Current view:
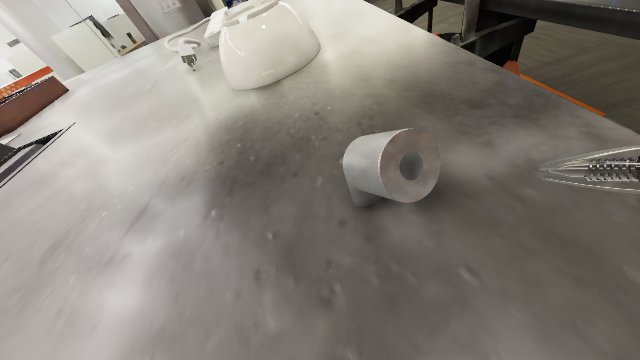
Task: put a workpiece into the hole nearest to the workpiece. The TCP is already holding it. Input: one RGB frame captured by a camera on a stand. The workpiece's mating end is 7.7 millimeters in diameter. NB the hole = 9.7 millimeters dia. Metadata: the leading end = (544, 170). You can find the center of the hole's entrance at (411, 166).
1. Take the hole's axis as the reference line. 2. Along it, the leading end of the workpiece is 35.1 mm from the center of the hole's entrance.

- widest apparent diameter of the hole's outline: 29 px
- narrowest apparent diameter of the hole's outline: 23 px
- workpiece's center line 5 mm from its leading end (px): (580, 170)
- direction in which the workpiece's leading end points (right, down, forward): [-0.36, -0.01, 0.93]
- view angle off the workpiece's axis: 65.8°
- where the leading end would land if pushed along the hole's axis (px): (417, 164)
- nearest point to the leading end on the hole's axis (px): (535, 174)

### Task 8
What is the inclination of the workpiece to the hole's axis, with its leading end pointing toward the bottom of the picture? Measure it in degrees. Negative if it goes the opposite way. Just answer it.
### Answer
5.3

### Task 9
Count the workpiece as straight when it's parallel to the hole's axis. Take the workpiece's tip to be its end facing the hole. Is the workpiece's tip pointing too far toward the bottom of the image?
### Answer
Yes

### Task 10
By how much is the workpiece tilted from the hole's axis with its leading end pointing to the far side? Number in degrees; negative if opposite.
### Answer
-3.2

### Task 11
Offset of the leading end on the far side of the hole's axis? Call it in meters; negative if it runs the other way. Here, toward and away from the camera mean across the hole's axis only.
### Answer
0.0023

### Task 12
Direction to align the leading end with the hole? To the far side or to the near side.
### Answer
near side
